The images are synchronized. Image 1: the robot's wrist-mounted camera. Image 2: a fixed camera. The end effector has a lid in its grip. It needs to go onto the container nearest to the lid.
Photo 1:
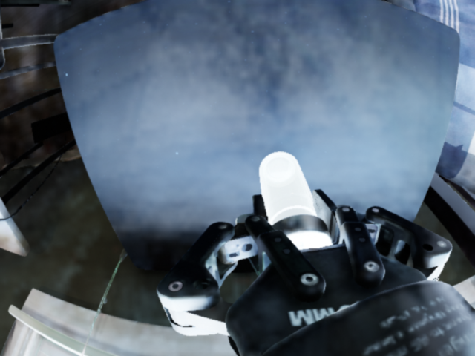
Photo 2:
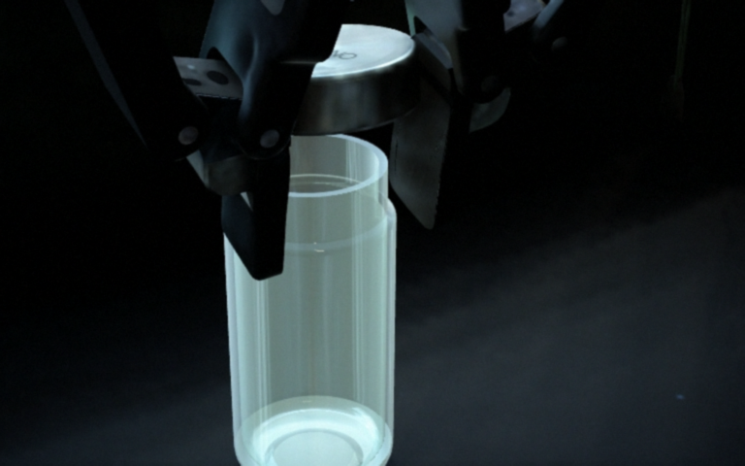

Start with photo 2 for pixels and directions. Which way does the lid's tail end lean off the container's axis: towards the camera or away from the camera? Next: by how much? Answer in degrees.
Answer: Away, 4°
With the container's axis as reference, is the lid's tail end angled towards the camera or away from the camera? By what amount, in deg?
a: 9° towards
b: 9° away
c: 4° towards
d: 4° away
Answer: d
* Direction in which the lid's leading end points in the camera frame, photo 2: [0.06, 0.92, 0.40]
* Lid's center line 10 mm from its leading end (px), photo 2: [323, 63]
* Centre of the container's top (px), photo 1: [293, 225]
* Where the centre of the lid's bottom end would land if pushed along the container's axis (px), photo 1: [291, 219]
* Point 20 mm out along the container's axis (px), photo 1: [298, 245]
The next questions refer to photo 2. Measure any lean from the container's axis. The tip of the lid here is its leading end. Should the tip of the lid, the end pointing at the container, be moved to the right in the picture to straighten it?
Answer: No
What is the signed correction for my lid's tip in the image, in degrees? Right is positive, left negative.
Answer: -4°
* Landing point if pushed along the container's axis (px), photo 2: [327, 170]
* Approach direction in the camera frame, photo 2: [-0.01, 0.89, 0.46]
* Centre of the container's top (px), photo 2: [309, 162]
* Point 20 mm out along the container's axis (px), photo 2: [308, 84]
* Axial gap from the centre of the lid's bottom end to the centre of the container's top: 17 mm
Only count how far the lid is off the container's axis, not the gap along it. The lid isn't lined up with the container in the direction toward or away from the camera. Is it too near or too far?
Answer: Too near
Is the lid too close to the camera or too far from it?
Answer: Too close
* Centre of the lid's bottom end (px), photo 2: [327, 104]
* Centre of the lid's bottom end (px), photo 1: [295, 236]
